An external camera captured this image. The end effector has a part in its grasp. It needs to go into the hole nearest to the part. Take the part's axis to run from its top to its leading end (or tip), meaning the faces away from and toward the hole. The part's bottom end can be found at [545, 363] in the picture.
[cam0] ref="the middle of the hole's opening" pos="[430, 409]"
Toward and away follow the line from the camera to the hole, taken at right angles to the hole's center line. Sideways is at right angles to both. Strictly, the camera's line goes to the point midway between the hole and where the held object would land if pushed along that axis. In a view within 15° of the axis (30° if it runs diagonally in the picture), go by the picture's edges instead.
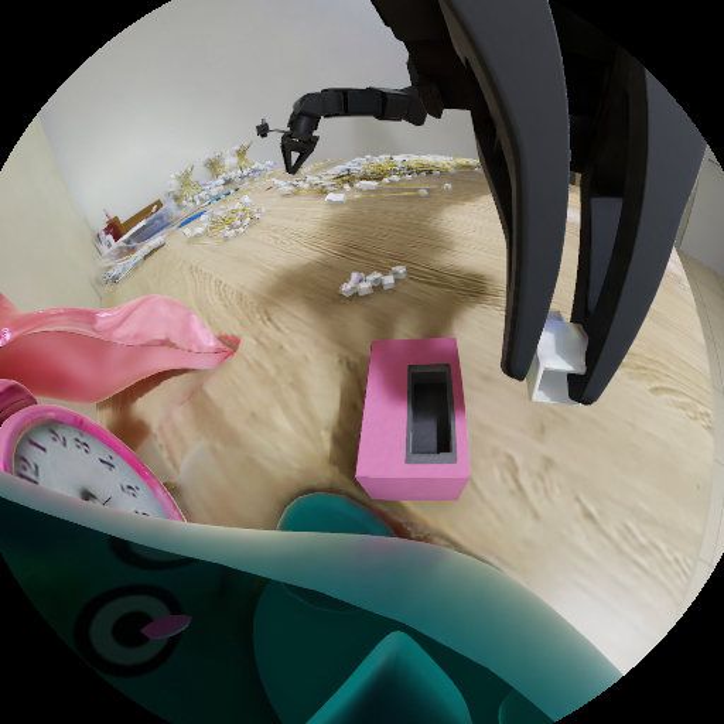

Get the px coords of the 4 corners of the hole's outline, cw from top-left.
[411, 372], [447, 371], [452, 452], [410, 453]
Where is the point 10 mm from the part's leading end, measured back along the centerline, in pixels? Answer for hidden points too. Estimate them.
[555, 318]
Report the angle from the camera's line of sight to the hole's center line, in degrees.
30
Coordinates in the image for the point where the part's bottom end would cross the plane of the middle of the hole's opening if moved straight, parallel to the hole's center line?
[514, 424]
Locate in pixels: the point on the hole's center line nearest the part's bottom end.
[431, 344]
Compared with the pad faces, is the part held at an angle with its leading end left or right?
Right
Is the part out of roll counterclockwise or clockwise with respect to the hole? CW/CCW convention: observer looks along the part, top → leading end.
Clockwise
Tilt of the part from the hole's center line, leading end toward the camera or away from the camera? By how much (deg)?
17° toward
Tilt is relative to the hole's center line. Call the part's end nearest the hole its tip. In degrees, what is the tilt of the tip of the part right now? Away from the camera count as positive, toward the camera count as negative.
-17°
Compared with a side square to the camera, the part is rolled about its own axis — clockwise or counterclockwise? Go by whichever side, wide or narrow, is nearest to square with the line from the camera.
Counterclockwise
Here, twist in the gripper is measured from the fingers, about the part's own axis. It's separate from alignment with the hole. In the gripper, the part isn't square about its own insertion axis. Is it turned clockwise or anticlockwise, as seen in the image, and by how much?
anticlockwise, 8°
